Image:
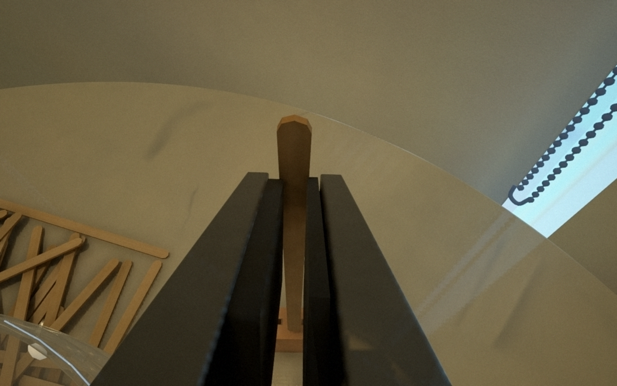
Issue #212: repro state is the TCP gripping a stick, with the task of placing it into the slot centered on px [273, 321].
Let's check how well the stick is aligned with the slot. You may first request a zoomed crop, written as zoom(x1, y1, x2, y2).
zoom(250, 270, 350, 370)
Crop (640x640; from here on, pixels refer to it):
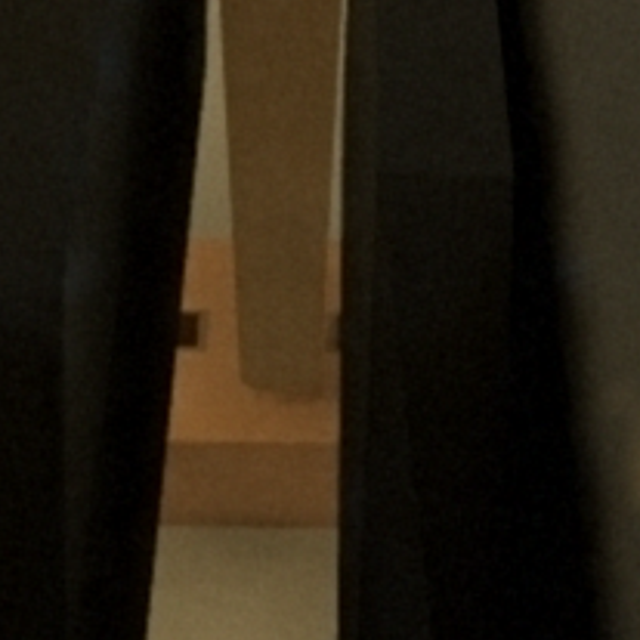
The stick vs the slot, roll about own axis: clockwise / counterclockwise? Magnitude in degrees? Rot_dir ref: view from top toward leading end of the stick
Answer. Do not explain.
clockwise, 2°
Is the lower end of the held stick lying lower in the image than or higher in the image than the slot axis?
lower
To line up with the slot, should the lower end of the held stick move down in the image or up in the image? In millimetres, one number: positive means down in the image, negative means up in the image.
-4.4
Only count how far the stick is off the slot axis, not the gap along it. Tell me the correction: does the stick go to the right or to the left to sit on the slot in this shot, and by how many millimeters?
To the left, 9.5 millimeters
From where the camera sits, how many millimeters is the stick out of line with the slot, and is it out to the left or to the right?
9.5 mm, to the right
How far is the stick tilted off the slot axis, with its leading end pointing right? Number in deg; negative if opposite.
-1
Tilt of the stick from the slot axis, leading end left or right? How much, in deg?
left, 1°
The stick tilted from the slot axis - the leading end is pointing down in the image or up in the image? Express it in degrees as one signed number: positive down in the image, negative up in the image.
-1
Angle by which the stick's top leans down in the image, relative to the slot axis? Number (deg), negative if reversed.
1
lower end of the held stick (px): x=280, y=383
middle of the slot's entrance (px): x=152, y=329
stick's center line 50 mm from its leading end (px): x=281, y=166
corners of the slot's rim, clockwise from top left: x=107, y=312, x=199, y=313, x=197, y=347, x=105, y=346
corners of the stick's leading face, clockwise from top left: x=249, y=372, x=312, y=376, x=311, y=395, x=248, y=391
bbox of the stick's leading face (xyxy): [248, 372, 312, 395]
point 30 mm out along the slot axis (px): x=127, y=198
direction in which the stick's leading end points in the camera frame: [-0.03, 0.54, 0.84]
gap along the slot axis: 2.6 mm
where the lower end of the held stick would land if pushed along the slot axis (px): x=280, y=393
